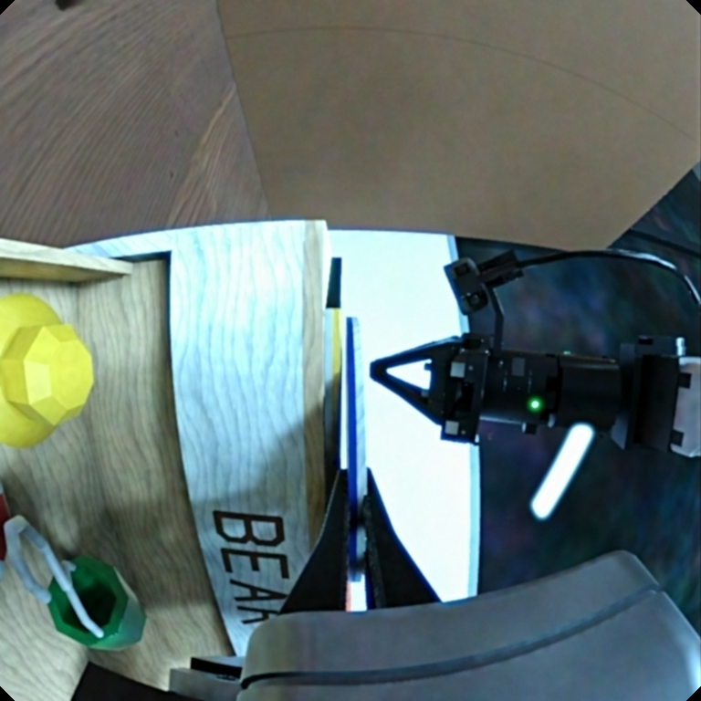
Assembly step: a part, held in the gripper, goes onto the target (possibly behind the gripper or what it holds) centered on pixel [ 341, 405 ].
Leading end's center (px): (346, 449)
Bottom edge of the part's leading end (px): (347, 570)
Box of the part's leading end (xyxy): [345, 319, 348, 580]
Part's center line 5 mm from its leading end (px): (355, 449)
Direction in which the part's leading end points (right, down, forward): [-1.00, 0.00, -0.02]
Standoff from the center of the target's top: 2.7 mm
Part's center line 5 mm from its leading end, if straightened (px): (355, 449)
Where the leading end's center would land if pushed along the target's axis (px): (341, 449)
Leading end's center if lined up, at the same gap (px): (346, 405)
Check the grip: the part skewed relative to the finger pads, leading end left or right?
Left
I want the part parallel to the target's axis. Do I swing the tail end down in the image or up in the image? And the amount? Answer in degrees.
0.6° down
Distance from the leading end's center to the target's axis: 29.7 mm
